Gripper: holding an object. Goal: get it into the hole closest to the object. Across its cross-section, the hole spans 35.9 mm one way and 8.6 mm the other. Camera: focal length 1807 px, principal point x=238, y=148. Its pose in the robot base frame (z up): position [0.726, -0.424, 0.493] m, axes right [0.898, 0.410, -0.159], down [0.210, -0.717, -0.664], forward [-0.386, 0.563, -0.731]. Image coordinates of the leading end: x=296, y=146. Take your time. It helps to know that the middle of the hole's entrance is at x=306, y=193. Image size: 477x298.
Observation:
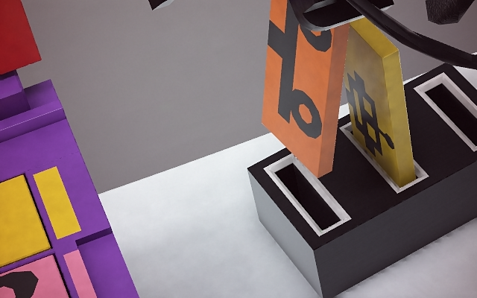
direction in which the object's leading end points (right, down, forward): [-0.04, 0.69, 0.72]
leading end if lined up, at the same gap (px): x=298, y=152
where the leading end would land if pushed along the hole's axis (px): x=304, y=187
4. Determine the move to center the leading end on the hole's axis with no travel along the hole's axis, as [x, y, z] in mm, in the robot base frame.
[1.7, -2.1, 0.0]
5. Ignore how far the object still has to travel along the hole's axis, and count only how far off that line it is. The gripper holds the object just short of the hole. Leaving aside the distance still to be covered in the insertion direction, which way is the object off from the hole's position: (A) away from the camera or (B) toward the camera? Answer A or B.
A
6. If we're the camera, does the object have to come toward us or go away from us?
toward us
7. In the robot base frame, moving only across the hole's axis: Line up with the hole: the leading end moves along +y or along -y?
-y
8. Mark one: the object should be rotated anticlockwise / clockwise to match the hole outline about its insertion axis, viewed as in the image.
clockwise
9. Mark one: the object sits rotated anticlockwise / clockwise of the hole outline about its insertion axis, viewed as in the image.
anticlockwise
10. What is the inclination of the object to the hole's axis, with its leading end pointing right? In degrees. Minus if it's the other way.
-12
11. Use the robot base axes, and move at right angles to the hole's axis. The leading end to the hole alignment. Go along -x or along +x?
+x
